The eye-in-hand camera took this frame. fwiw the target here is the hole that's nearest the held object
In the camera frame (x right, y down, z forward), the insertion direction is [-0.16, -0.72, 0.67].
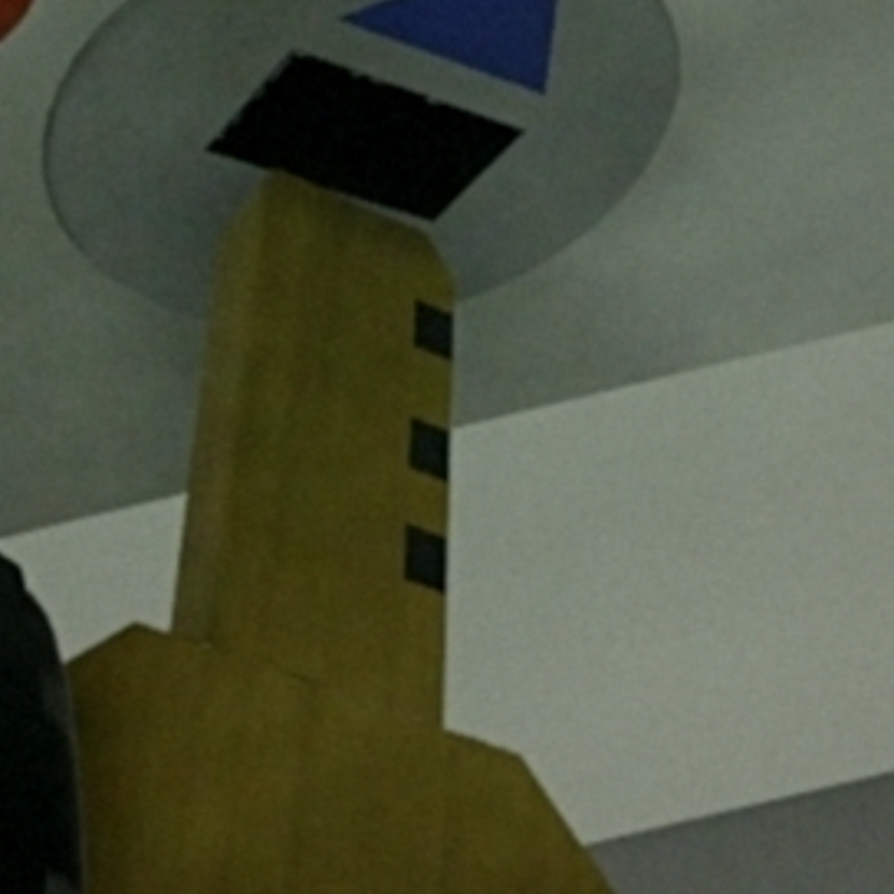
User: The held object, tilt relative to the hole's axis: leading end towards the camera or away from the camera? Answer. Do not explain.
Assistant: Away

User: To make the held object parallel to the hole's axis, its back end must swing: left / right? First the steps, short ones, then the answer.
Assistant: Leading end at (341, 209)
20 mm back along its center line: (311, 613)
If it were straight, that would be at (433, 615)
The difference has a component of 117.7 px left
At about 26.33 px/mm, that's 117.7 / 26.33 = 4.5 mm
Its back end leans asin(4.5 / 20) = 13° that way, so its leading end points right
Answer: Right

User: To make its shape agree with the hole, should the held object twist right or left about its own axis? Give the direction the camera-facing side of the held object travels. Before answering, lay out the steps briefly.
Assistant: Across its leading end, its midline runs from (253, 172) to (427, 246)
Matched to the hole, that would run from (257, 167) to (423, 250)
So it's rolled about 5° left
Answer: Right

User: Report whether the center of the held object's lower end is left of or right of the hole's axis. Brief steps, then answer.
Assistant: Leading end at (341, 209), hole at (366, 139)
Gap along the axis ≈ 4.4 mm
Pushed straight in, it lands at (325, 136)
Its miss has a component of 39.8 px left
Scale that way ≈ 21.67 px/mm
Offset = 39.8 / 21.67 = 1.8 mm
Answer: Left

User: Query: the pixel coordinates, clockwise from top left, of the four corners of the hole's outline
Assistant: (296, 61), (506, 134), (430, 210), (223, 145)

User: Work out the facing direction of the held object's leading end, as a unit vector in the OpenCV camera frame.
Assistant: [0.08, -0.71, 0.70]

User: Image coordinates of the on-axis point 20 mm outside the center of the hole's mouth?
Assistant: (458, 516)

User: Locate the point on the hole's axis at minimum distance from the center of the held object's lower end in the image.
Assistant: (384, 212)
